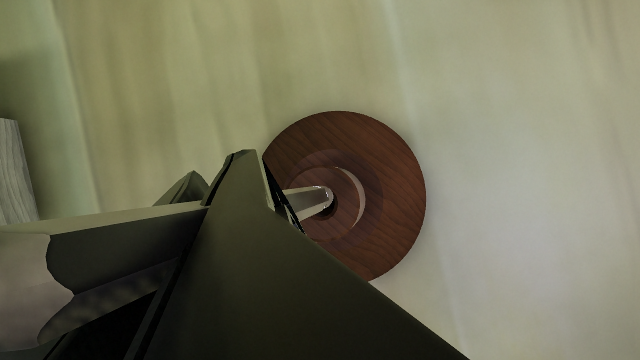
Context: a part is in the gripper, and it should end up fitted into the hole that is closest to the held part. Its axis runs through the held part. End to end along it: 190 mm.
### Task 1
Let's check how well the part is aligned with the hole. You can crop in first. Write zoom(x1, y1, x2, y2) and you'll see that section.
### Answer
zoom(280, 150, 380, 250)
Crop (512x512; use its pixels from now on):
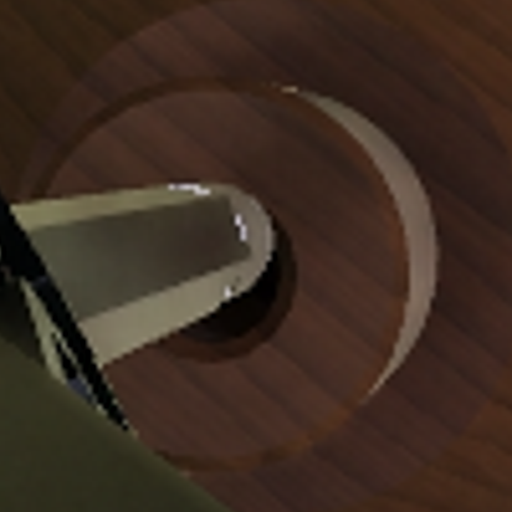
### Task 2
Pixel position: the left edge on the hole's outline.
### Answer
[130, 273]
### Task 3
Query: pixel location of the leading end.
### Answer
[223, 238]
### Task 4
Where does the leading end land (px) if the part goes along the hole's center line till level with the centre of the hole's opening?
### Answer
[225, 238]
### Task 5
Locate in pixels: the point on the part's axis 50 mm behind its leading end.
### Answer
[112, 270]
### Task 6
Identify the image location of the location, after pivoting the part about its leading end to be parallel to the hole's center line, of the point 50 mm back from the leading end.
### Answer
[108, 262]
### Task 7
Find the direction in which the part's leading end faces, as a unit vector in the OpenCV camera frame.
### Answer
[0.12, -0.01, 0.99]
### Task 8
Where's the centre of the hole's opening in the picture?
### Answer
[209, 274]
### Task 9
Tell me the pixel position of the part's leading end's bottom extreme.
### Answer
[223, 290]
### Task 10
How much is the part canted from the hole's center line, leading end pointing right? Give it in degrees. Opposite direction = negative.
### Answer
0
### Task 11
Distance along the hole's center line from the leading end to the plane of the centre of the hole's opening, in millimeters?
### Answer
Hard to tell from nearly end-on: probably 0 to 15 mm. A side view would help.
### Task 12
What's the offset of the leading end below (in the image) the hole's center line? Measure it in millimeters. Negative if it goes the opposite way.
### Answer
-2
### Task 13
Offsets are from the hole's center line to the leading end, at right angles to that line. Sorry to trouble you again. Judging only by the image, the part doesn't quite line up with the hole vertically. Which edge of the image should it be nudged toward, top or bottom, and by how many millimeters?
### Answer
Bottom, 2 mm
